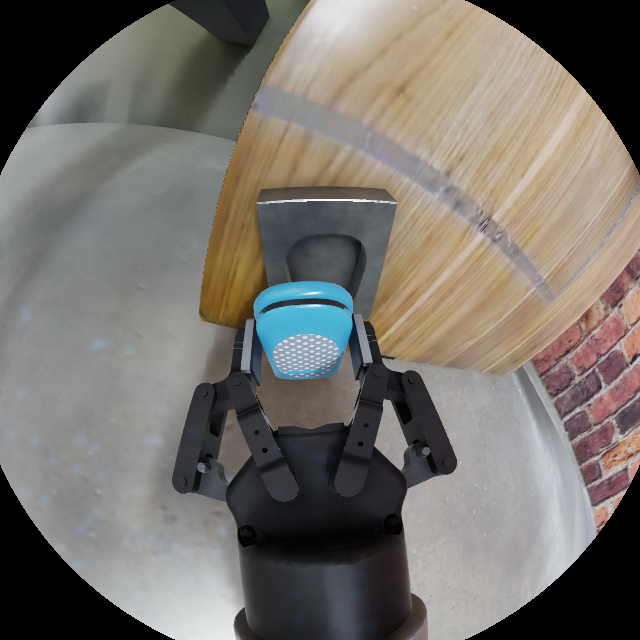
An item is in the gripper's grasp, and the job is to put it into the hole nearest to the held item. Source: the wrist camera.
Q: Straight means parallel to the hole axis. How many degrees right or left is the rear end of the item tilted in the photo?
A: 2° left.

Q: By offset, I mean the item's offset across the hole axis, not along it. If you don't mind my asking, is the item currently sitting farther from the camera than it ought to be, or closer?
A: closer

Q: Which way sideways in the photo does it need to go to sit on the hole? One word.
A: right

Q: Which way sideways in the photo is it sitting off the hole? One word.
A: left

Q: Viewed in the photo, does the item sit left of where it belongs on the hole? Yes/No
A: Yes

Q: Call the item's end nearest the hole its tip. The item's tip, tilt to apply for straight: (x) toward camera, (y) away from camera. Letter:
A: y

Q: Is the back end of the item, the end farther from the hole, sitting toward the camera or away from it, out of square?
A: Away from it

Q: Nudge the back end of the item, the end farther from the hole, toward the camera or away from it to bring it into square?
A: Toward the camera
